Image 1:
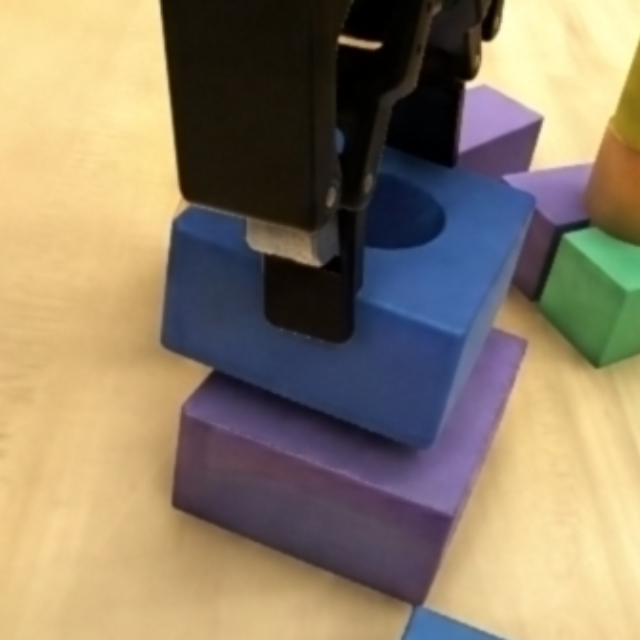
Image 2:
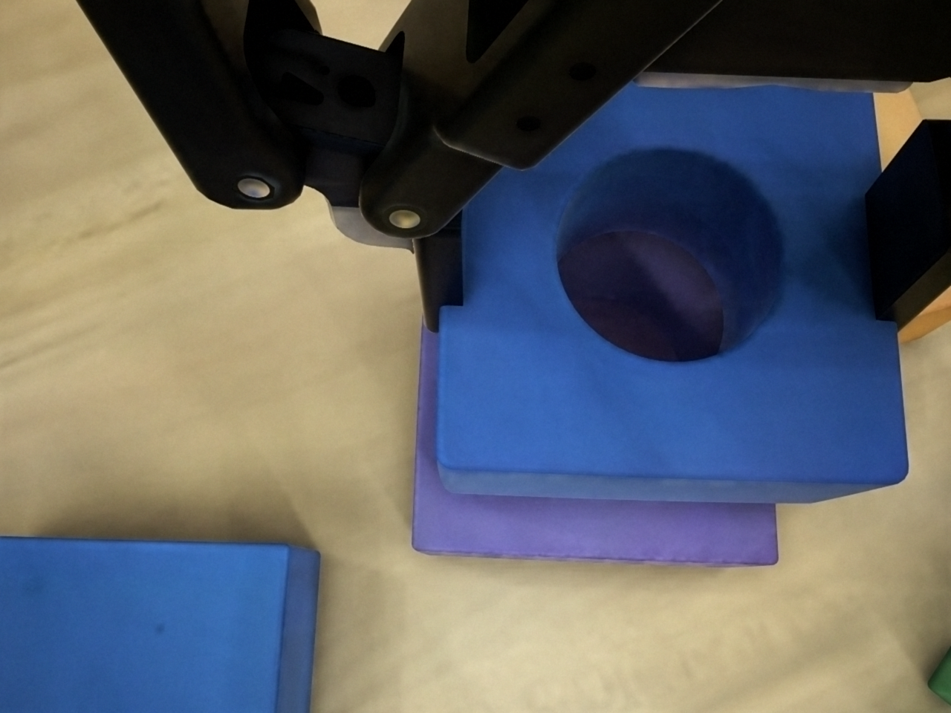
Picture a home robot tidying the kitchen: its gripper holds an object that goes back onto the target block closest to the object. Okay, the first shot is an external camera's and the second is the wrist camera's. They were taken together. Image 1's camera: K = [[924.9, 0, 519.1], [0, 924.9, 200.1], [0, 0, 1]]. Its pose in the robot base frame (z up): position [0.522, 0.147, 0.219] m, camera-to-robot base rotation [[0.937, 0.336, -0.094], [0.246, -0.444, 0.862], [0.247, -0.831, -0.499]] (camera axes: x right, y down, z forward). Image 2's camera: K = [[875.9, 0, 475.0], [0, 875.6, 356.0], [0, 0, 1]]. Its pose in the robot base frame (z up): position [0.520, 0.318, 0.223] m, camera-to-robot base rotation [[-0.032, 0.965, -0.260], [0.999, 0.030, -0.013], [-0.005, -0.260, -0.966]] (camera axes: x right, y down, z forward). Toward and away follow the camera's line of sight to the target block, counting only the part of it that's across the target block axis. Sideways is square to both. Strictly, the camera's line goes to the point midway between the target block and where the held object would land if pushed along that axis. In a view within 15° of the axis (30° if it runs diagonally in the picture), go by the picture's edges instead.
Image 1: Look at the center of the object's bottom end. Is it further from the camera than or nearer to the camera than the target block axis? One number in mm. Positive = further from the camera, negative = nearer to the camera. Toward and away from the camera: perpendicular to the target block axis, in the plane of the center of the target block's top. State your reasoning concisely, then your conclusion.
Image 1: lower end at (350, 317), target block at (374, 368)
Image 2: lower end at (628, 317), target block at (594, 381)
Let g be the gap along the axis, d the offset away from image 1's camera, and s the offset to the right in image 1
s ≈ -9.6 mm
In image 1 it looks 12.7 mm out along the axis: 0.74 g + 0.67 d + 0.02 s = 12.7
In image 2 it looks 0.0 mm across the axis (right is positive): 0.74 d + 0.68 s = 0.0
Solving: g = 9.4 mm, d = 8.8 mm
Answer: 8.8
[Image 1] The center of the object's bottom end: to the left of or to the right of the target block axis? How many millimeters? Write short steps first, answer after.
Lower end at (350, 317), target block at (374, 368)
Gap along the axis ≈ 9.4 mm
Pushed straight on, it lands at (345, 342)
Its miss has a component of 34.0 px to the left
Scale that way ≈ 3.52 px/mm
Offset = 34.0 / 3.52 = 9.7 mm
Answer: Left, 9.7 mm
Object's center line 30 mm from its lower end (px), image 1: (368, 231)
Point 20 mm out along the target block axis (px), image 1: (386, 314)
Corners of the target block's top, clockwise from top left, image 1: (311, 256), (531, 338), (457, 518), (177, 407)
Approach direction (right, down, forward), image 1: [-0.25, 0.83, 0.50]
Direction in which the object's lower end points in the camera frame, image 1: [-0.25, 0.83, 0.49]
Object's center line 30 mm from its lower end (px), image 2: (657, 267)
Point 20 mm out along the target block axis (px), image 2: (607, 357)
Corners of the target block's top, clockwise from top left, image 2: (425, 215), (762, 224), (782, 566), (408, 554)
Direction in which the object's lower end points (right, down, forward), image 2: [0.00, 0.25, 0.97]
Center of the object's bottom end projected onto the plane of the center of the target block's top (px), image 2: (621, 330)
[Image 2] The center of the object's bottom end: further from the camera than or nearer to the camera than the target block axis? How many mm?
Further, 13.1 mm
